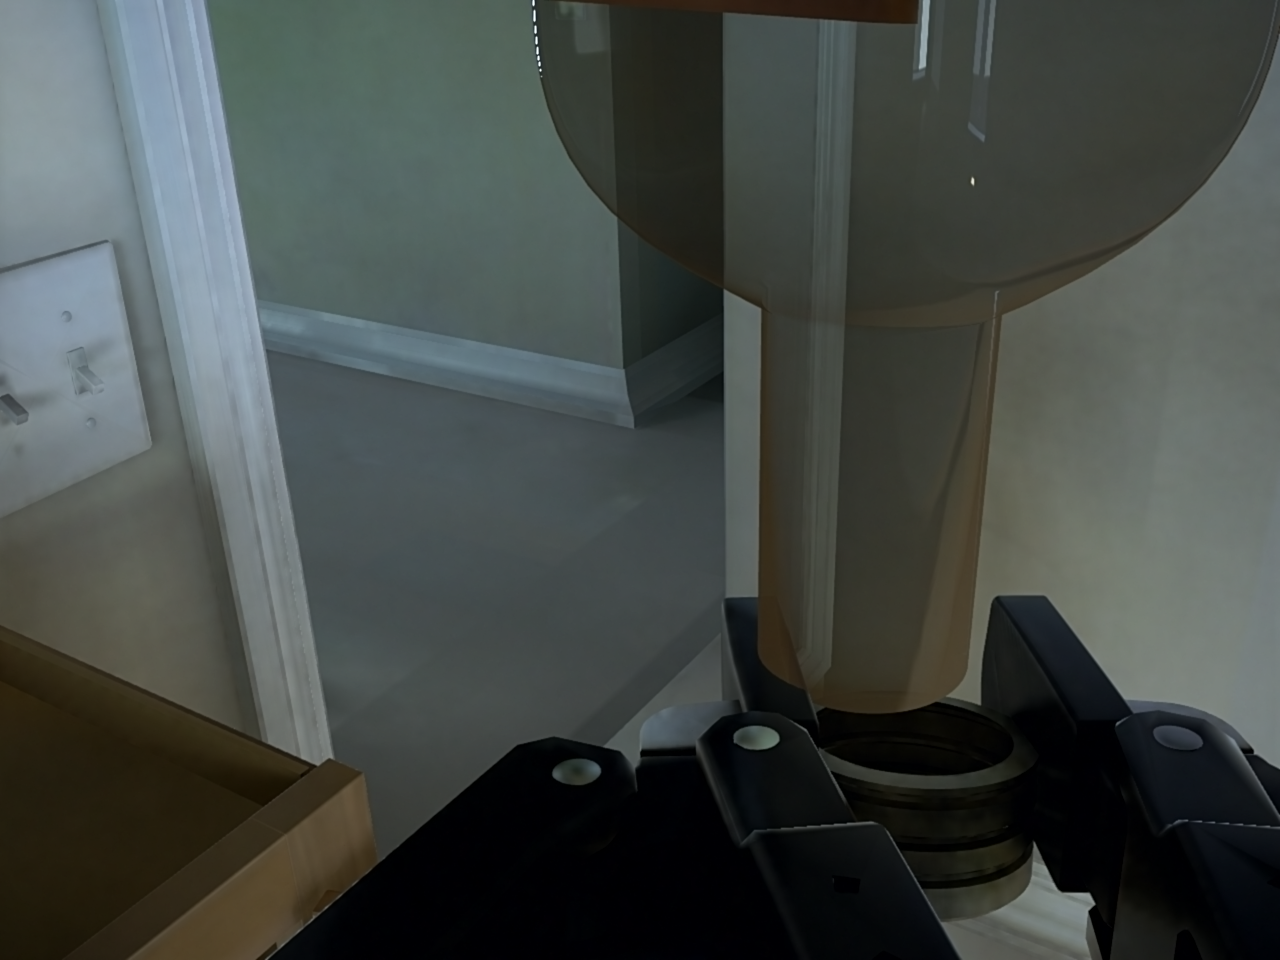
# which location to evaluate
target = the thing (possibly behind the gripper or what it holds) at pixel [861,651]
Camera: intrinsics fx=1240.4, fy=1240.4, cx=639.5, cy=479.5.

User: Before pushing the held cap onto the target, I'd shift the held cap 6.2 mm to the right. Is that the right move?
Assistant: Not yet. That move goes the wrong way. Tilt the held cap's rear end 15° further from the camera, pivoting on its leading end. Move the held cap 6.2 mm to the left. Then push it straight on.
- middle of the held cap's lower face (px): [908, 733]
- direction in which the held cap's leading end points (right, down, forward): [0.00, -0.98, -0.19]
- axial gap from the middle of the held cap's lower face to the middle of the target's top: 10.9 mm
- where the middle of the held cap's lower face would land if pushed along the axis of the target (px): [914, 658]
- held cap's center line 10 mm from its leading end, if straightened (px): [903, 798]
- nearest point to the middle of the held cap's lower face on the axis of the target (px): [857, 725]
